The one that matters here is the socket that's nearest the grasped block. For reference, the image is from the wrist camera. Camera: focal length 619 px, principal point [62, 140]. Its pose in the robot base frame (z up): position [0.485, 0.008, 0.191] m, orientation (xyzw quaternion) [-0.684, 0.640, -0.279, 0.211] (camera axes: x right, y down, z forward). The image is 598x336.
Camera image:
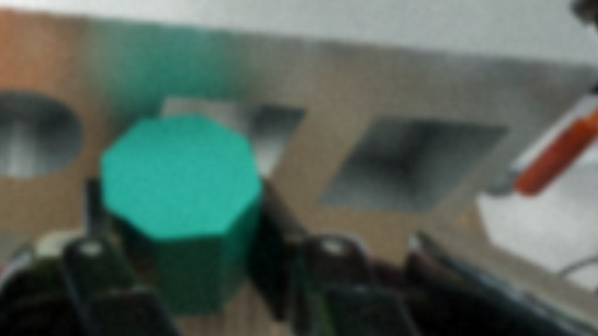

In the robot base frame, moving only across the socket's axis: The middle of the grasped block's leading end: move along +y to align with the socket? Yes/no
No

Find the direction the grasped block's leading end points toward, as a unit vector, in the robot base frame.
[1.00, 0.02, -0.01]

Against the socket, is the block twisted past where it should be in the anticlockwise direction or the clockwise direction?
anticlockwise

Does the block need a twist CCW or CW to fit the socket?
It needs a 16° twist CW.

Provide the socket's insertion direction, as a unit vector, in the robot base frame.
[1.00, 0.00, 0.00]

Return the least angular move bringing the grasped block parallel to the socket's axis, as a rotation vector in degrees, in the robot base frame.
[0, -1, -1]

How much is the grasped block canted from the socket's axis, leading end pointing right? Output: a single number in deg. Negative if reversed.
-1
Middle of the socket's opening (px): [214, 153]
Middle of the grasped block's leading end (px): [172, 164]
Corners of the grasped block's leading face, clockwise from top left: [134, 119], [204, 111], [204, 202], [145, 208]
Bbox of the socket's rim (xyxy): [135, 96, 307, 200]
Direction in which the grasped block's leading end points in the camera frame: [0.00, -0.75, 0.66]
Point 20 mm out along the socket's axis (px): [224, 212]
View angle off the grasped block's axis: 52°
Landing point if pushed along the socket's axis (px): [171, 157]
